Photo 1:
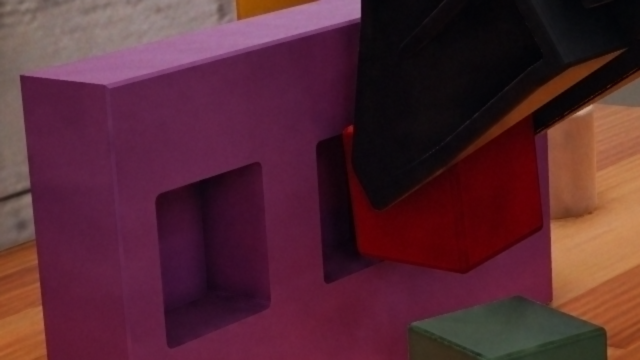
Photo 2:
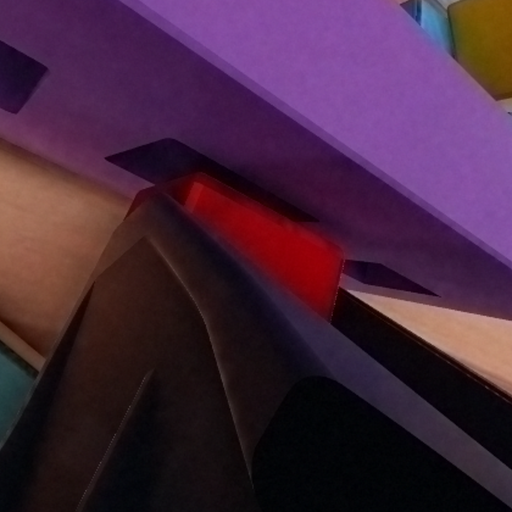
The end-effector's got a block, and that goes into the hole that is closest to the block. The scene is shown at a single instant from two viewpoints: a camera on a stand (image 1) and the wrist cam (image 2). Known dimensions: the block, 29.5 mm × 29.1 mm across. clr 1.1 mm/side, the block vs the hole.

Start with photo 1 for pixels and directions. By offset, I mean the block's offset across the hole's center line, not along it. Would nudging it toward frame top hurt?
Yes

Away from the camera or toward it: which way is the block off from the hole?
away

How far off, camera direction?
3.4 mm too far from the camera.

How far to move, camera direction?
3.4 mm toward the camera.

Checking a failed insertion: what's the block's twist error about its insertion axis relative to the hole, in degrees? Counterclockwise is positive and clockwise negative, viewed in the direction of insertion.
6°

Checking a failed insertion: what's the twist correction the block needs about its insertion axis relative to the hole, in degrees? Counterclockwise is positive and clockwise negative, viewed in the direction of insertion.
-6°

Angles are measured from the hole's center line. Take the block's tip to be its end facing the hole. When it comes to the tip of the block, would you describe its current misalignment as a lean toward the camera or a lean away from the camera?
Away

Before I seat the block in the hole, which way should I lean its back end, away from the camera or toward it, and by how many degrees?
Away from the camera, by 2 degrees.
